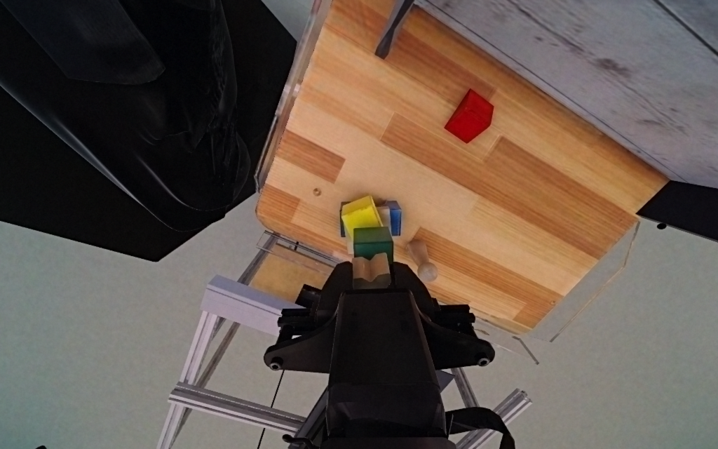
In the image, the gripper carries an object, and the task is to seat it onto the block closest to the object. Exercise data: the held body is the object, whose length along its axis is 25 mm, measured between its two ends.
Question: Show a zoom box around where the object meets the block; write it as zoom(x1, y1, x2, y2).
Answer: zoom(330, 230, 430, 330)
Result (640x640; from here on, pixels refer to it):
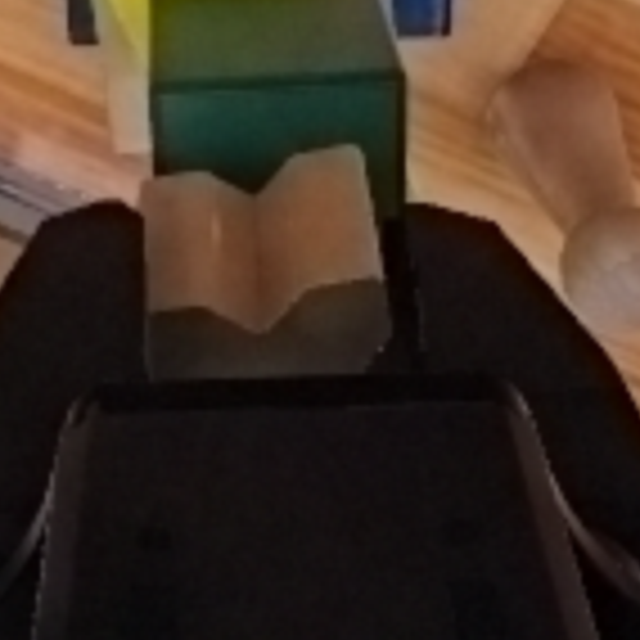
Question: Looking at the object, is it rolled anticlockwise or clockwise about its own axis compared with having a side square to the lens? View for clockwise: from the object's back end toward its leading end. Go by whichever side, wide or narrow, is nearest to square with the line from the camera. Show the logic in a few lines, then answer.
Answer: Across its leading end, its midline runs from (159,271) to (376,236)
Square to the camera, that would run from (157,260) to (377,248)
So it's rolled about 7° anticlockwise
=> Anticlockwise
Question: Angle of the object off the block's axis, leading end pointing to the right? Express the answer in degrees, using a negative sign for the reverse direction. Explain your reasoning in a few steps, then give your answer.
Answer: Leading end at (267,254)
20 mm back along its center line: (274,367)
If it were straight, that would be at (280,364)
The difference has a component of 6.9 px to the left
At about 9.99 px/mm, that's 6.9 / 9.99 = 0.7 mm
Its back end leans asin(0.7 / 20) = 2° that way, so its leading end points to the right
=> +2
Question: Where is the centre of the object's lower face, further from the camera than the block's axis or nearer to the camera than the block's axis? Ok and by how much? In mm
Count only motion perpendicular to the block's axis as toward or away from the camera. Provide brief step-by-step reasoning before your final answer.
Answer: Leading end at (267,254), block at (281,192)
Gap along the axis ≈ 8.1 mm
Pushed straight on, it lands at (262,216)
Its miss has a component of 20.9 px further from the camera
Scale that way ≈ 7.46 px/mm
Offset = 20.9 / 7.46 = 2.8 mm
=> 2.8 mm further
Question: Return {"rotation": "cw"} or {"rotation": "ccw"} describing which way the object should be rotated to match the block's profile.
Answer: {"rotation": "cw"}
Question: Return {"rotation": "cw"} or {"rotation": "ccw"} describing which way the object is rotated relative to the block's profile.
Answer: {"rotation": "ccw"}
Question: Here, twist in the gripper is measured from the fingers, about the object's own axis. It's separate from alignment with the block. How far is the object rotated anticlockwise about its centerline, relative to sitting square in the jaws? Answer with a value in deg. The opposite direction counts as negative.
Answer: +9
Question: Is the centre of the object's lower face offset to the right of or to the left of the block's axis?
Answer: Left
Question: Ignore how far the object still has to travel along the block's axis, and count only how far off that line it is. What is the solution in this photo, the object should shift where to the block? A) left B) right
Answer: B
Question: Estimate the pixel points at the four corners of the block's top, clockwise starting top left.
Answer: (146,87), (410,73), (409,291), (160,304)
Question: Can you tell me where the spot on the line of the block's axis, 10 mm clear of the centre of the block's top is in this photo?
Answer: (288,239)
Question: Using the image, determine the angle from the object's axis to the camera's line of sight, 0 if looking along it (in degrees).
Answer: 34
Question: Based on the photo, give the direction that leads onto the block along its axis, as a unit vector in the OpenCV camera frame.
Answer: [-0.02, -0.38, 0.93]
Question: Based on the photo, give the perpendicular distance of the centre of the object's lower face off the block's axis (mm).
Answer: 3.8
